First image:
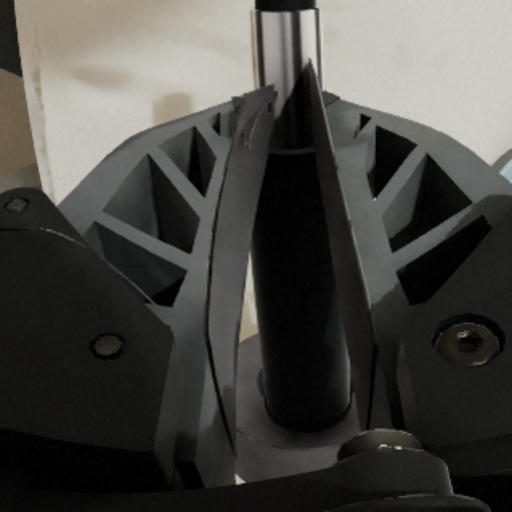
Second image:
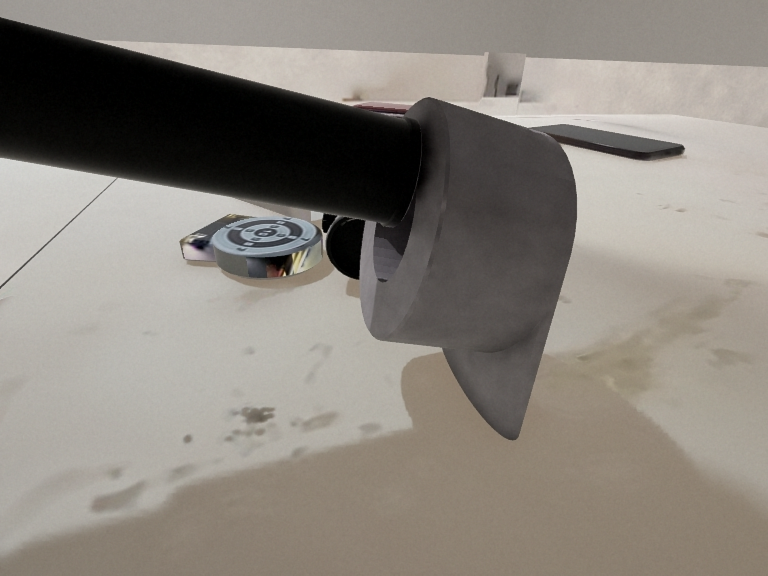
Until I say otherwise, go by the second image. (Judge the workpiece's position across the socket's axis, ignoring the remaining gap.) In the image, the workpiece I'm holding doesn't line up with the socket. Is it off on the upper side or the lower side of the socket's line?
upper
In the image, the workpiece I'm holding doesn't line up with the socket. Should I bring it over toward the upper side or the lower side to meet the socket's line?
lower
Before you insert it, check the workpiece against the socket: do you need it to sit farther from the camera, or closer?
Farther
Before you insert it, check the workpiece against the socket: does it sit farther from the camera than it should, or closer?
Closer
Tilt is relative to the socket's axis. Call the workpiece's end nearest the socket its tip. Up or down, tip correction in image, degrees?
Down 2°
